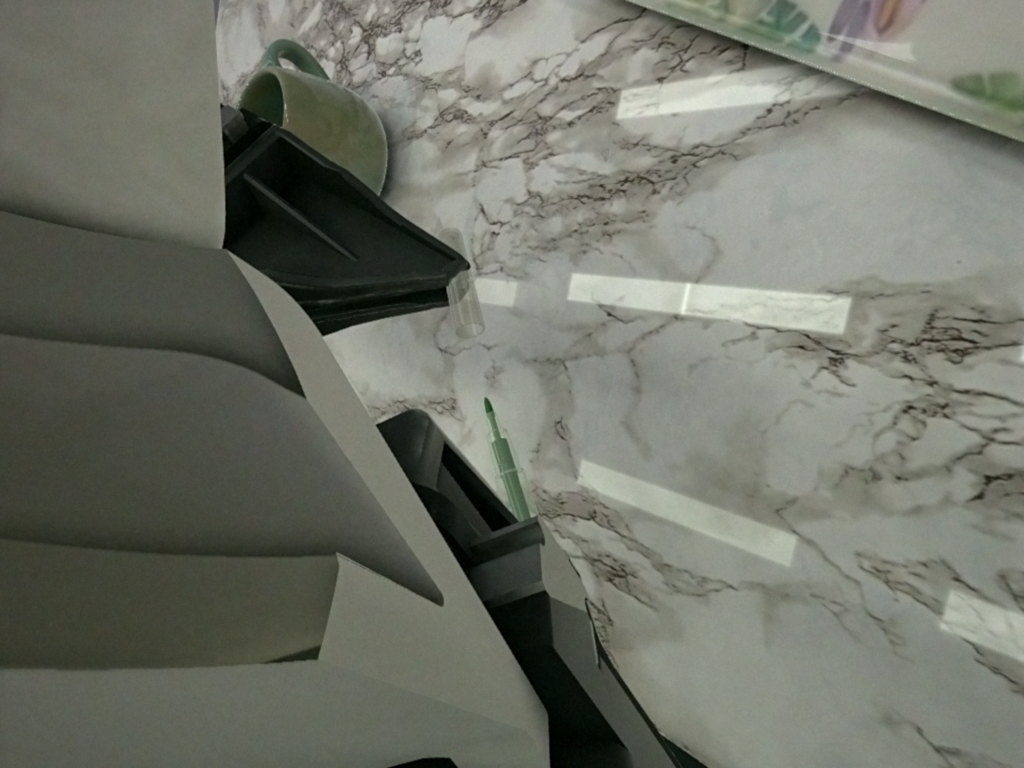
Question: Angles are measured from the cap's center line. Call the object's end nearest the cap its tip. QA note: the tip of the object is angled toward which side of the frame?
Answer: Left
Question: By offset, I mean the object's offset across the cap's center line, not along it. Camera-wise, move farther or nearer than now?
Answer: Nearer
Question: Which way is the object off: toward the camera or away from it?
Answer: Away from the camera, 6.5 mm.
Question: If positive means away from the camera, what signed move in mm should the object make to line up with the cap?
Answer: -6.5 mm
